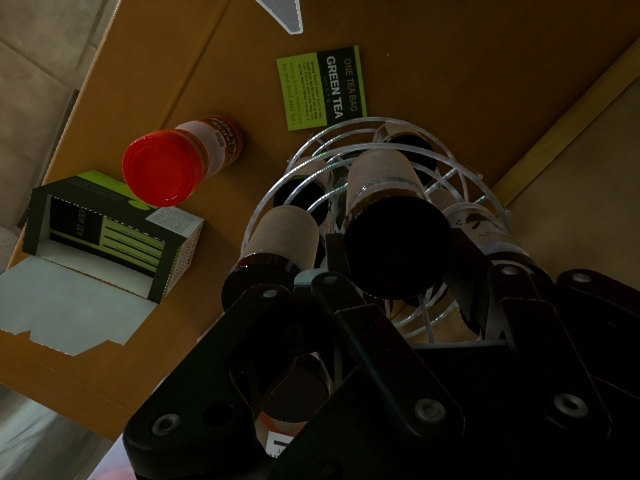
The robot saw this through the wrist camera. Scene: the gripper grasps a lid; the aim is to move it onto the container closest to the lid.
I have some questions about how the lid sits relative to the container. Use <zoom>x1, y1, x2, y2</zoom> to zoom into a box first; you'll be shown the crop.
<zoom>270, 130, 480, 340</zoom>
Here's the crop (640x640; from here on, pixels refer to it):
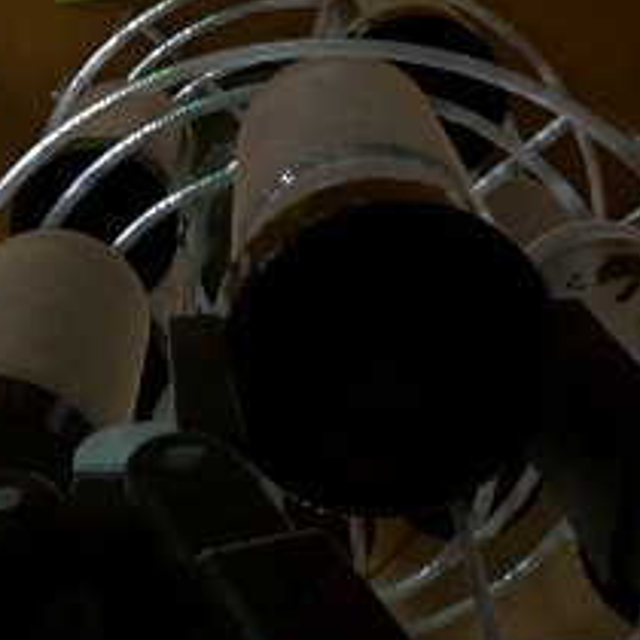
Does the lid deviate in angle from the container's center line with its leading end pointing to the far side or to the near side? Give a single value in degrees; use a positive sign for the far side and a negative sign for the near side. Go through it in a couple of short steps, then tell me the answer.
If it were straight, the lid would be seen about 25° from end-on
It's seen about 24° from end-on
Its back end leans 25 - 24 = 1° to the near side, so its leading end points to the far side
Final answer: 1
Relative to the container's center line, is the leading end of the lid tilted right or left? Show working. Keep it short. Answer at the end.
Leading end at (372, 335)
10 mm back along its center line: (386, 362)
If it were straight, that would be at (378, 366)
The difference has a component of 8.5 px right
At about 7.79 px/mm, that's 8.5 / 7.79 = 1.1 mm
Its back end leans asin(1.1 / 10) = 6° that way, so its leading end points left
Final answer: Left
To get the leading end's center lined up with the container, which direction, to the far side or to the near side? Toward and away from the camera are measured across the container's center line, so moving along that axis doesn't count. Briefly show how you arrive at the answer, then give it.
Leading end at (372, 335), container at (364, 276)
Gap along the axis ≈ 28.3 mm
Pushed straight on, it lands at (356, 262)
Its miss has a component of 15.0 px to the near side
Scale that way ≈ 5.83 px/mm
Offset = 15.0 / 5.83 = 2.6 mm
Final answer: Far side
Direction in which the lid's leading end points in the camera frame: [-0.02, -0.36, 0.93]
